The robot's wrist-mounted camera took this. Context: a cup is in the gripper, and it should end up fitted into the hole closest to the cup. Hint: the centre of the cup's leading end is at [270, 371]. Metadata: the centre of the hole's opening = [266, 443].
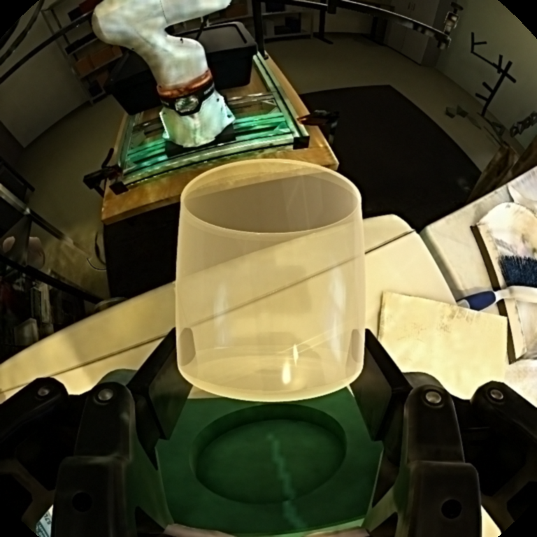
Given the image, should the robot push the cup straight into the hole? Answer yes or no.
No. Tilt the cup's tail end 8 degrees left and 8 degrees toward the camera, pivoting on its leading end. Shift the cup 5.7 mm left and 7.3 mm away from the camera. Then slide it straight in.
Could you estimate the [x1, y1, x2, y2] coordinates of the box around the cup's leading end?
[181, 354, 358, 405]
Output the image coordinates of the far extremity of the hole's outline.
[261, 404]
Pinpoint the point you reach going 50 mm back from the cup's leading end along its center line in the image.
[270, 228]
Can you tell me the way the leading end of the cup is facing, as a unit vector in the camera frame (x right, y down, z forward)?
[0.00, 0.99, -0.15]
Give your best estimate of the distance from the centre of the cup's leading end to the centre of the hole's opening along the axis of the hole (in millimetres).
38.7 mm
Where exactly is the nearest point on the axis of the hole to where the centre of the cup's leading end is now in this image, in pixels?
[253, 365]
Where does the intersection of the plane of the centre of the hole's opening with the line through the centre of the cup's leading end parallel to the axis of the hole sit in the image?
[282, 451]
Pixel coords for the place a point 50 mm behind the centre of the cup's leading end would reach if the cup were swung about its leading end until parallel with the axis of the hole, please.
[251, 224]
